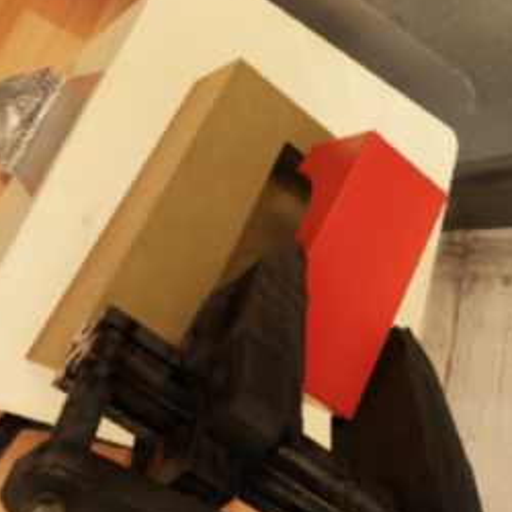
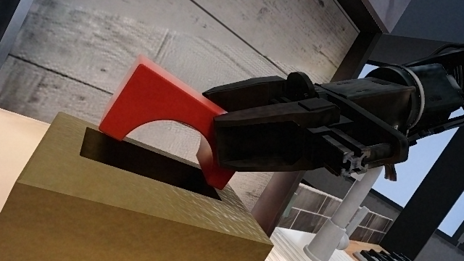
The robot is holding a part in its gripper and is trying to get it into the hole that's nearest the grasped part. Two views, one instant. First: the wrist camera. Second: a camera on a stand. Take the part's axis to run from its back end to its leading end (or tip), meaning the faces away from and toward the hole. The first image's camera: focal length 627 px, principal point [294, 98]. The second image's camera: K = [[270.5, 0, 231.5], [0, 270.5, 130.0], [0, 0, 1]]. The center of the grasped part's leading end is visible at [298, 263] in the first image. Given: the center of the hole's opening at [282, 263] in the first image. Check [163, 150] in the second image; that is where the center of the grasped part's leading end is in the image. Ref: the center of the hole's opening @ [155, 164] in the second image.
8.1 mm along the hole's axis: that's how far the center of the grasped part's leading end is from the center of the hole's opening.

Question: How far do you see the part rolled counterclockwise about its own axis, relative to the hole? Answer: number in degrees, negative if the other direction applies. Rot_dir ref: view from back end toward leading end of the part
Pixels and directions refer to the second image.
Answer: -3

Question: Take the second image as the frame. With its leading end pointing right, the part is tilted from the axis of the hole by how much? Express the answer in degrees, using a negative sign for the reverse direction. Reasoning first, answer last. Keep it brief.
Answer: Leading end at [163, 150]
30 mm back along its center line: [201, 97]
If it were straight, that would be at [194, 93]
The difference has a component of 7.3 px right
At about 2.24 px/mm, that's 7.3 / 2.24 = 3.3 mm
Its back end leans asin(3.3 / 30) = 6° that way, so its leading end points left
=> -6

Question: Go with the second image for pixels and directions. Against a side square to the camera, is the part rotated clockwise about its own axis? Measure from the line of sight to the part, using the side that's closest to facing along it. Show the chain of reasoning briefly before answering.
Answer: Across its leading end, its midline runs from [101, 117] to [214, 175]
Square to the camera, that would run from [106, 112] to [216, 184]
So it's rolled about 19° counterclockwise
=> no

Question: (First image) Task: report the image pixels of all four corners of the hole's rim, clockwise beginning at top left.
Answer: [285, 139], [359, 198], [278, 403], [184, 348]

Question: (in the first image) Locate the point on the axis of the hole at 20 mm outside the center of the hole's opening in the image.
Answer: [326, 262]

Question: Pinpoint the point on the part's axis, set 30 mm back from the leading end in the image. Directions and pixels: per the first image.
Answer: [363, 266]

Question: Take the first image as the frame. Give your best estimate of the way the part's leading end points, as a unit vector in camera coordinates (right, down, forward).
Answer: [-0.50, 0.20, 0.85]

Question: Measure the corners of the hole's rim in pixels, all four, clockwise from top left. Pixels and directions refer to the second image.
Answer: [86, 126], [202, 170], [222, 201], [79, 155]

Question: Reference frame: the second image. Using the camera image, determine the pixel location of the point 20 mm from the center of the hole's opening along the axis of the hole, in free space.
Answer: [175, 127]

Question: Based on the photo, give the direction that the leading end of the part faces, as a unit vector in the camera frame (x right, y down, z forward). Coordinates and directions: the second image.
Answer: [-0.59, 0.80, 0.13]

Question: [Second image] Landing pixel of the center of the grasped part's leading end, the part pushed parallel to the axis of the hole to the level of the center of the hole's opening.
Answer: [155, 164]

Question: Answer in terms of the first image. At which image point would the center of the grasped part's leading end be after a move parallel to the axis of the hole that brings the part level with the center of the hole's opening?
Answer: [281, 263]

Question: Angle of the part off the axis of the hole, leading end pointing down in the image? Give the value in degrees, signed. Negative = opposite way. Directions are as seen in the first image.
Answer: -2

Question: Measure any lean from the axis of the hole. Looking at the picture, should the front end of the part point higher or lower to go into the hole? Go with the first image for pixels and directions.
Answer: lower
